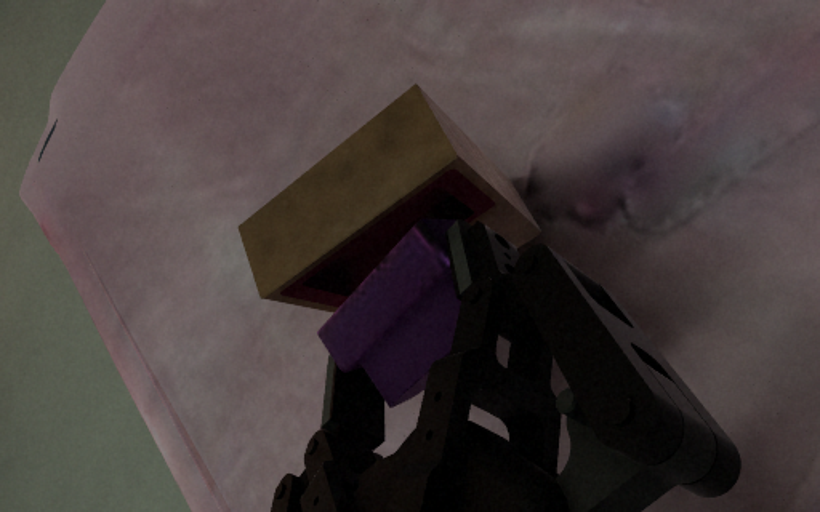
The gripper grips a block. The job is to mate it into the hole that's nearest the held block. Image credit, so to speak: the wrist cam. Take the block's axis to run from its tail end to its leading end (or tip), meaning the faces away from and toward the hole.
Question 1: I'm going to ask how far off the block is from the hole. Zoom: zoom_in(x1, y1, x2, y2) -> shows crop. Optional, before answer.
zoom_in(210, 150, 540, 480)
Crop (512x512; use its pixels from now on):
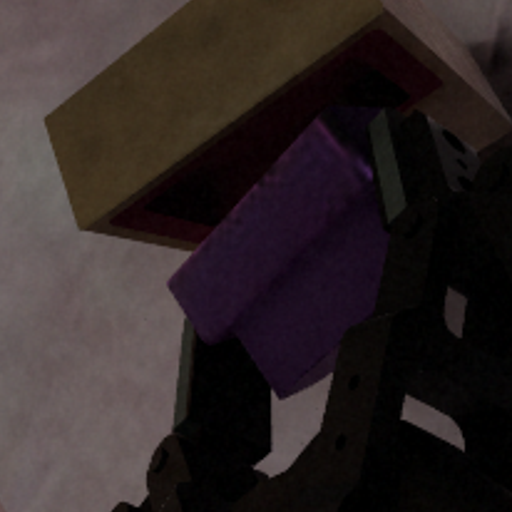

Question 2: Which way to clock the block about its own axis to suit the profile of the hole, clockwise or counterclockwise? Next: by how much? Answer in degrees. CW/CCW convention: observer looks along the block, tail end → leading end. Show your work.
Across its leading end, its midline runs from (204, 275) to (363, 106)
Matched to the hole, that would run from (190, 278) to (374, 108)
So it's rolled about 11° counterclockwise
So: 11° clockwise

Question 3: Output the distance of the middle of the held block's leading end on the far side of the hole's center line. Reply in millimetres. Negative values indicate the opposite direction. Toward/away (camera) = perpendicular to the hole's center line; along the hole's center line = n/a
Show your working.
Leading end at (278, 196), hole at (279, 151)
Gap along the axis ≈ 10.7 mm
Pushed straight in, it lands at (262, 160)
Its miss has a component of 1.1 px to the far side
Scale that way ≈ 1.82 px/mm
Offset = 1.1 / 1.82 = 0.6 mm
So: 0.6

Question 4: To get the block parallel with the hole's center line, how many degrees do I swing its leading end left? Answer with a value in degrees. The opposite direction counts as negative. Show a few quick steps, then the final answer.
Leading end at (278, 196)
30 mm back along its center line: (351, 296)
If it were straight, that would be at (328, 307)
The difference has a component of 25.9 px right
At about 4.4 px/mm, that's 25.9 / 4.4 = 5.9 mm
Its tail end leans asin(5.9 / 30) = 11° that way, so its leading end points left
So: -11

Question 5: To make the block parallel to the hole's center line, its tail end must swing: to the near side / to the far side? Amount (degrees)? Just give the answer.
5° to the near side

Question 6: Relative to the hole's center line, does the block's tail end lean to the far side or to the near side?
far side

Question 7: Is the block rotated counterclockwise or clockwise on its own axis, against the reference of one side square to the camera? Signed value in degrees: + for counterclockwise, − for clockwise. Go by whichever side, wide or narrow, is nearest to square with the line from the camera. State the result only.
30

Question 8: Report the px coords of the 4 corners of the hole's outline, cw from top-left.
(140, 208), (355, 54), (412, 96), (219, 228)

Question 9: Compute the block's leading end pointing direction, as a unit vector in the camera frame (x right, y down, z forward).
[-0.57, -0.75, 0.34]

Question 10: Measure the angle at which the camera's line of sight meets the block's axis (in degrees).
71

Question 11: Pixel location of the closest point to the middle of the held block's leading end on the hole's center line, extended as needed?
(295, 187)
